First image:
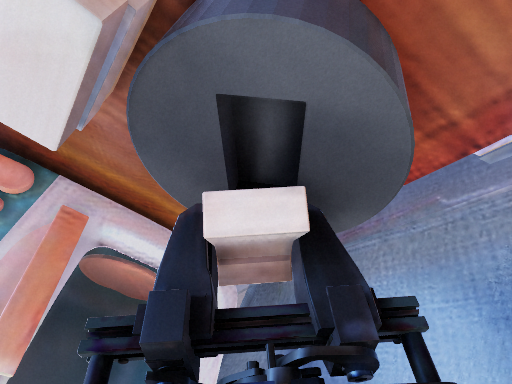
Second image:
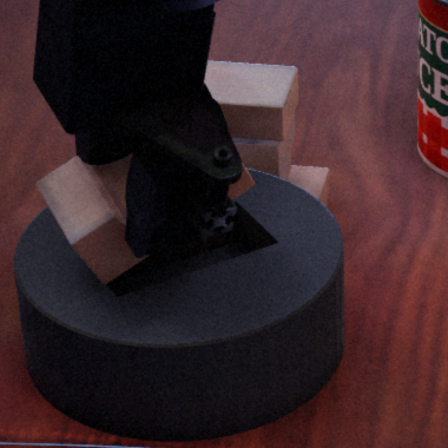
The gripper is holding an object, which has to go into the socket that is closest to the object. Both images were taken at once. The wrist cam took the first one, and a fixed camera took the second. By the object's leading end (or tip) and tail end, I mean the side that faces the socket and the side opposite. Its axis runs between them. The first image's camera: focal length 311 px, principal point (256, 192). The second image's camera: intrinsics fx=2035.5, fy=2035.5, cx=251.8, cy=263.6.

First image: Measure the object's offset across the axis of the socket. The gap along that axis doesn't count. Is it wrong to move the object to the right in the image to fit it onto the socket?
Yes
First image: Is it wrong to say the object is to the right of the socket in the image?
No
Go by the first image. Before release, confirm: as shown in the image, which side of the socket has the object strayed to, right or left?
Right
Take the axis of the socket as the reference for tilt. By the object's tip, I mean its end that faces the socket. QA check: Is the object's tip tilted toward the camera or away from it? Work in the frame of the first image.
The tip is tilted 24.9° toward the camera.
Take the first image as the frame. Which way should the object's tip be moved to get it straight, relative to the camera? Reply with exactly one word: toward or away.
away
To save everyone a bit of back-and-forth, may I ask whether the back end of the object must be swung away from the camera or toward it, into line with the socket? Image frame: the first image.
Toward
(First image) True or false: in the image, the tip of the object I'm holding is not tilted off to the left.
False
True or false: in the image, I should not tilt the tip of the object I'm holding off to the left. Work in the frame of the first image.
True
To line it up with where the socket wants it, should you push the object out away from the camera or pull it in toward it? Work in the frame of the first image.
Pull in
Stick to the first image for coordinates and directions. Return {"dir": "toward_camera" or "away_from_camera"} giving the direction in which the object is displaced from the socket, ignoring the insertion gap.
{"dir": "away_from_camera"}
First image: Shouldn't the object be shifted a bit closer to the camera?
Yes
